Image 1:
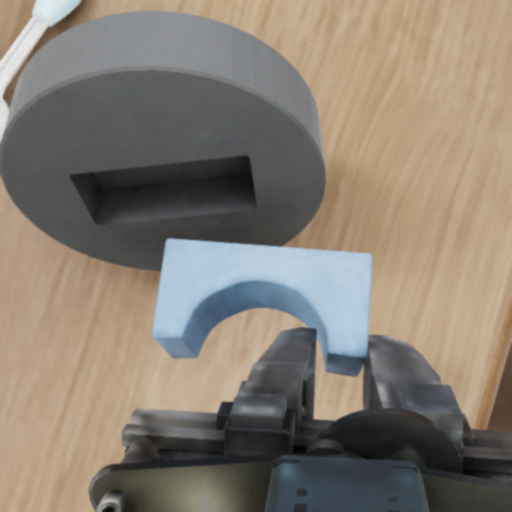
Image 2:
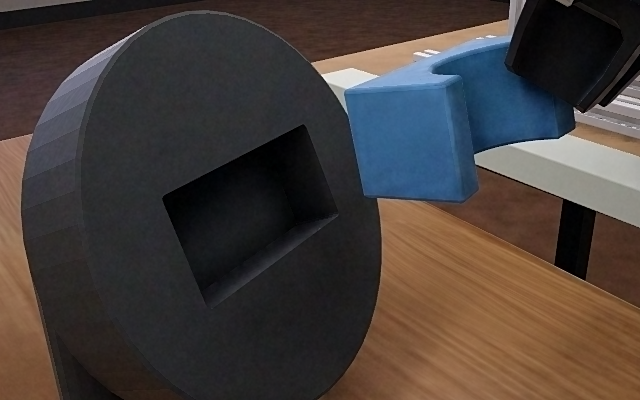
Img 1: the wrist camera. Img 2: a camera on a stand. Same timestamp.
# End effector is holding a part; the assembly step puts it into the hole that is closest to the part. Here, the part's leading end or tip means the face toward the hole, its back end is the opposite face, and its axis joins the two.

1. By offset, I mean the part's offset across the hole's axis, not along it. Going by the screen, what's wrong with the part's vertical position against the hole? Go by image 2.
It's high
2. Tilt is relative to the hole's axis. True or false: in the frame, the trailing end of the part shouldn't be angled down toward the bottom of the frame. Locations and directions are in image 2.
True
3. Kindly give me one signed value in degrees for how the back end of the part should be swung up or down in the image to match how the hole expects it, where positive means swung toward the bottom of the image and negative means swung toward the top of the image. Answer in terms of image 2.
-11°
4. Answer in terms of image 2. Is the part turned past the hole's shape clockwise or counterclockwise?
clockwise
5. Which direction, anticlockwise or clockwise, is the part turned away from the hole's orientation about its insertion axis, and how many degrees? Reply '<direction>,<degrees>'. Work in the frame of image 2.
clockwise,2
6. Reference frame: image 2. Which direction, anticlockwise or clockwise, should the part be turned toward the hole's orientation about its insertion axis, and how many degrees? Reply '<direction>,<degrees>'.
anticlockwise,2
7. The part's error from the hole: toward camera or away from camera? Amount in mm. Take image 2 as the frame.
Away from camera, 35 mm.
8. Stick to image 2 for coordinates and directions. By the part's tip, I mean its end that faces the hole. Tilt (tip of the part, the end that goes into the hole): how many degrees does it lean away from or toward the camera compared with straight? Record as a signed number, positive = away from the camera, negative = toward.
9°
